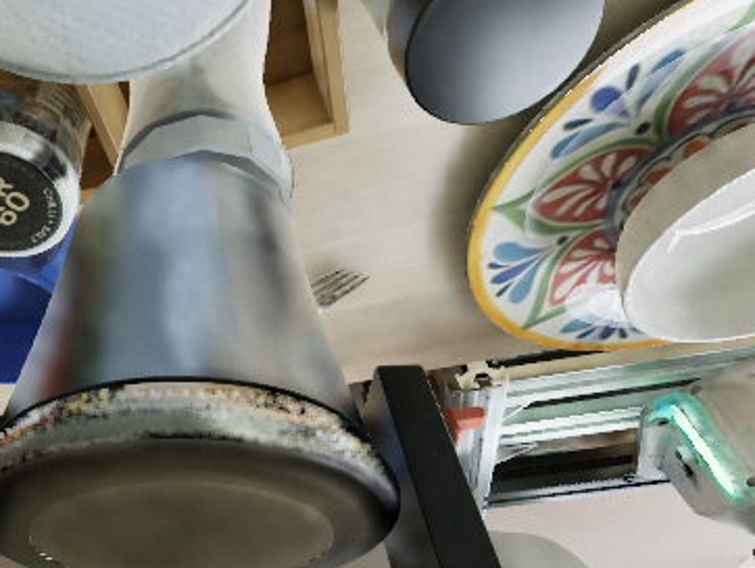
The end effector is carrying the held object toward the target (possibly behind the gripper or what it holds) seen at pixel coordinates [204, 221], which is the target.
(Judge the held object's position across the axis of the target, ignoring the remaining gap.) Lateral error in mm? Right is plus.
-5.1 mm
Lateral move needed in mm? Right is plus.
5.1 mm
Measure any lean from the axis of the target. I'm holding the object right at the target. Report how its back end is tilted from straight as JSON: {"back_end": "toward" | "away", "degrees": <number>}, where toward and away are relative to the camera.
{"back_end": "away", "degrees": 2}
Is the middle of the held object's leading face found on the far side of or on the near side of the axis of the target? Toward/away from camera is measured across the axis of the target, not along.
near side
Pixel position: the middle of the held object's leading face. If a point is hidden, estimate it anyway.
(183, 246)
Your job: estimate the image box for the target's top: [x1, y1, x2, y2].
[117, 144, 293, 282]
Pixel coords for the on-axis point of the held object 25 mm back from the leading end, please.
(182, 336)
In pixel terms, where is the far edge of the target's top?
(205, 283)
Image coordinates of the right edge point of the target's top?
(293, 217)
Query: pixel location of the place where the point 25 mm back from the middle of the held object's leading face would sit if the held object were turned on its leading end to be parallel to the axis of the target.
(185, 334)
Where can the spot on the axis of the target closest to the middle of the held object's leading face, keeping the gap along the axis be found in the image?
(206, 263)
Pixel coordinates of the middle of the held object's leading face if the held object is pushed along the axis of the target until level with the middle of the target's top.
(182, 204)
